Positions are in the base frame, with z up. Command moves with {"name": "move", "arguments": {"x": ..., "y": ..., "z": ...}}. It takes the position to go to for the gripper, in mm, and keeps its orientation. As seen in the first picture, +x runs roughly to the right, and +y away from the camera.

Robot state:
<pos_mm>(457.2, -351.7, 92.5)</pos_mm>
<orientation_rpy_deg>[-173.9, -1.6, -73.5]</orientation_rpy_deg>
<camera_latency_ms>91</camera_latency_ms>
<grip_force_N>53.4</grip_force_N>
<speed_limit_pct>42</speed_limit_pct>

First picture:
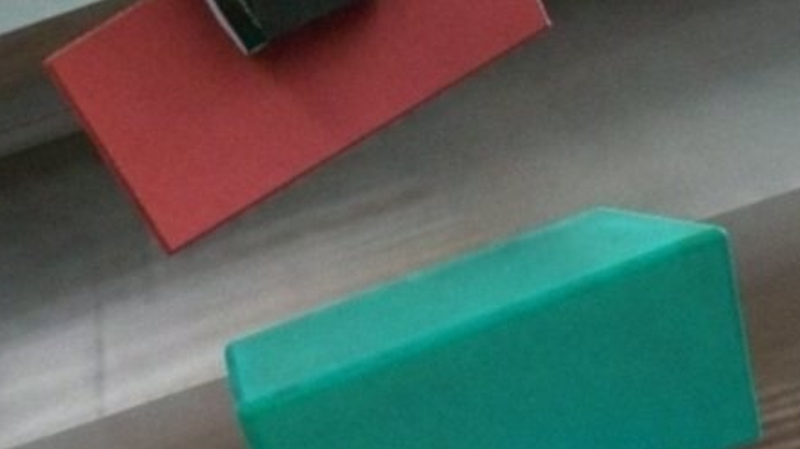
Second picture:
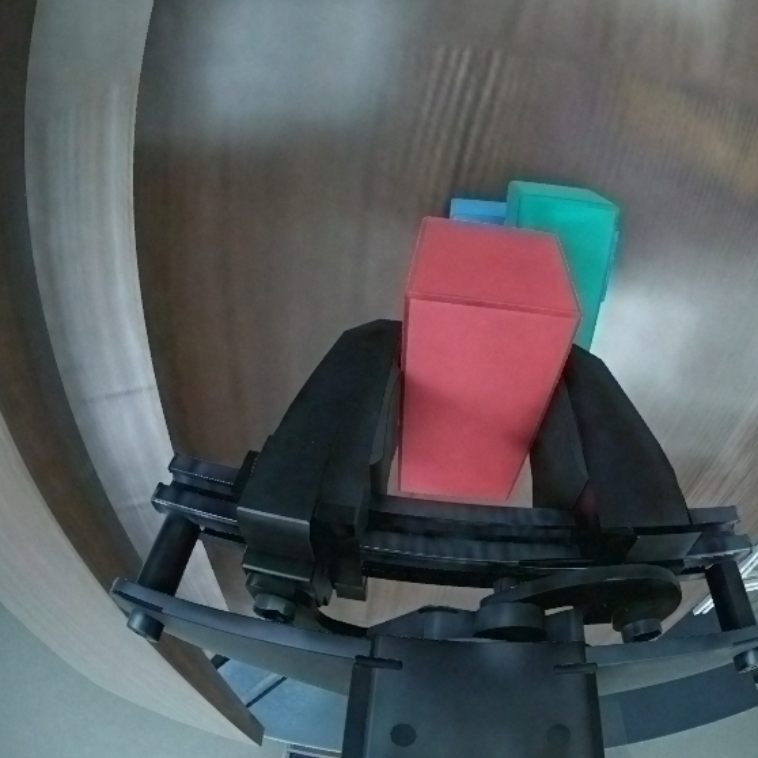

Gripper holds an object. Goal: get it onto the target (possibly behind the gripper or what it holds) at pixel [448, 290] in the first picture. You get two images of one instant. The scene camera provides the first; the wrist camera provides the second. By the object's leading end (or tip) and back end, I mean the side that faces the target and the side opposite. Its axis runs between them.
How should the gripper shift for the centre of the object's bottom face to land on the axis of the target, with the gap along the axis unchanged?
{"name": "move", "arguments": {"x": 468.0, "y": -375.3, "z": 92.5}}

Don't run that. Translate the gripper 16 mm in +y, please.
{"name": "move", "arguments": {"x": 457.2, "y": -335.7, "z": 92.5}}
